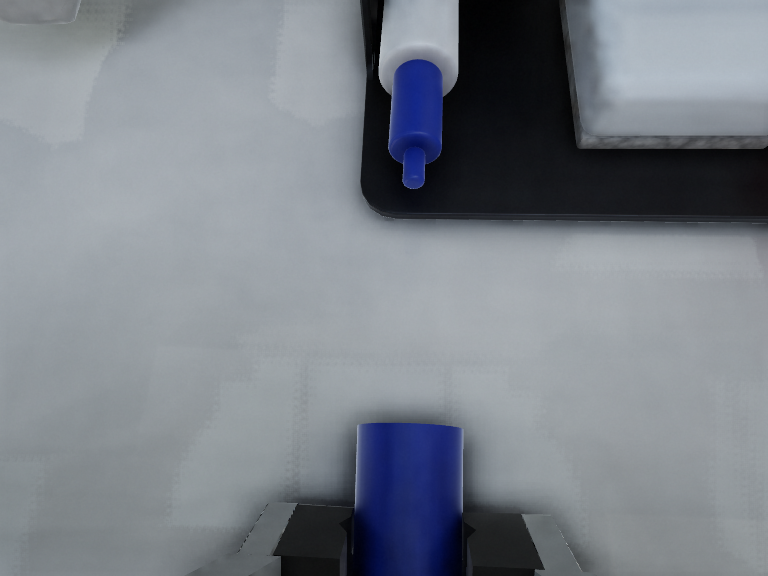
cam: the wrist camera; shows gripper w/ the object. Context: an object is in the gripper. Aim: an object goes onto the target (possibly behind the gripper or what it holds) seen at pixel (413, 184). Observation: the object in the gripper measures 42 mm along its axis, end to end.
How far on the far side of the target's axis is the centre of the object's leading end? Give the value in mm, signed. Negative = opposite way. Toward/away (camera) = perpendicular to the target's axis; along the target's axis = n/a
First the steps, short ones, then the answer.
Leading end at [410, 427], target at [413, 184]
Gap along the axis ≈ 46.0 mm
Pushed straight on, it lands at [414, 205]
Its miss has a component of 20.7 px to the far side
Scale that way ≈ 2.6 px/mm
Offset = 20.7 / 2.6 = 8.0 mm
Answer: 8.0
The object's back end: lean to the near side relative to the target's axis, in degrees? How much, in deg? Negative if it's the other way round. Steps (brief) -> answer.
Leading end at [410, 427]
20 mm back along its center line: [407, 552]
If it were straight, that would be at [407, 552]
The difference has a component of 0.2 px to the far side
At about 0.87 px/mm, that's 0.2 / 0.87 = 0.2 mm
Its back end leans asin(0.2 / 20) = 1° that way, so its leading end points to the near side
Answer: -1
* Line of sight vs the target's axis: 57 degrees
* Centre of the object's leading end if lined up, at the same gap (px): [407, 423]
